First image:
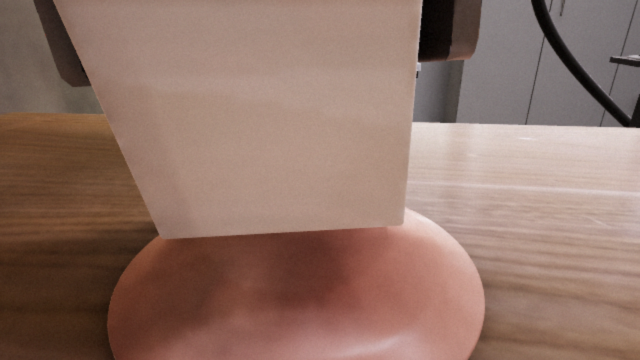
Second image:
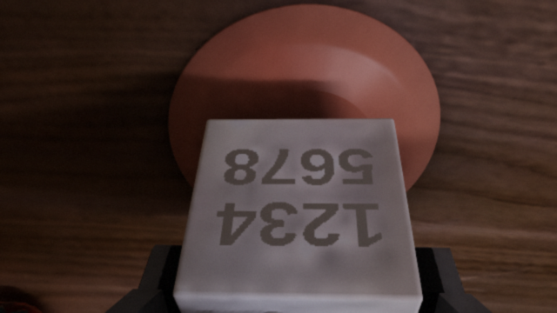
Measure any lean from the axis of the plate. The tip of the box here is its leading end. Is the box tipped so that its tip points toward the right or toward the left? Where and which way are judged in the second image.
Its tip points toward the right.

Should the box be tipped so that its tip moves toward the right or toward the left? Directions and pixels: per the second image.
Its tip should move toward the left.

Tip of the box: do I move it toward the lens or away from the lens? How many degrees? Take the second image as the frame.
Away from the lens, 12°

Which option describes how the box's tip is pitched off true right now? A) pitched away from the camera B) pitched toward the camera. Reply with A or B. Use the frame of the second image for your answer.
B

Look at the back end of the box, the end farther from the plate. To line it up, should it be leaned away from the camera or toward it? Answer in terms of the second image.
Toward it

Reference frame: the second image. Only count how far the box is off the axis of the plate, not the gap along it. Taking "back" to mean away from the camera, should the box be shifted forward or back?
back

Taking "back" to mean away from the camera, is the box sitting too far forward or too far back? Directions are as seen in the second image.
too far forward

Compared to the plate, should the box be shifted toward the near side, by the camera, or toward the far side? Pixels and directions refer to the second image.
Toward the far side, 4 mm.

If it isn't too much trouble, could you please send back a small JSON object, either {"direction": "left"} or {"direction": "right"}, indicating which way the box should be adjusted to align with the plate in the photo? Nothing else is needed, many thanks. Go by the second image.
{"direction": "right"}
